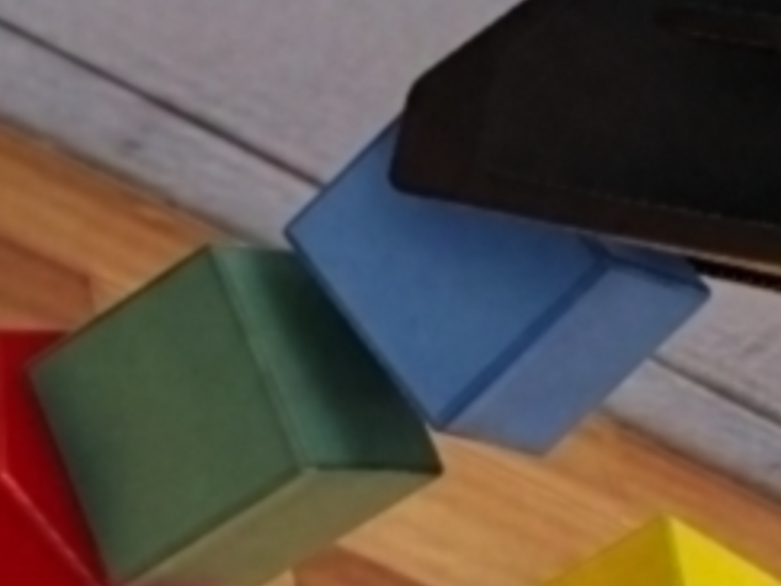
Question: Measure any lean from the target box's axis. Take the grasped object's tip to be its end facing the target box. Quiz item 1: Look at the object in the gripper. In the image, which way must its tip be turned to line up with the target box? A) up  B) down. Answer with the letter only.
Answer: A
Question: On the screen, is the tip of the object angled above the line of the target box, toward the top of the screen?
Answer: No
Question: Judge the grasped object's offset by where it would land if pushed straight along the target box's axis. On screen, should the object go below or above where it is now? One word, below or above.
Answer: above
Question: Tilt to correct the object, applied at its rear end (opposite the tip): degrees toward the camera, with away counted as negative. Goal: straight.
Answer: 12°
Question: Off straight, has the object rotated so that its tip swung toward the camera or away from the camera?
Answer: Toward the camera
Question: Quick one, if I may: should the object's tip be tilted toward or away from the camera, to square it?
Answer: Away
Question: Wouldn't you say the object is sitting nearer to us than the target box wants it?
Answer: No
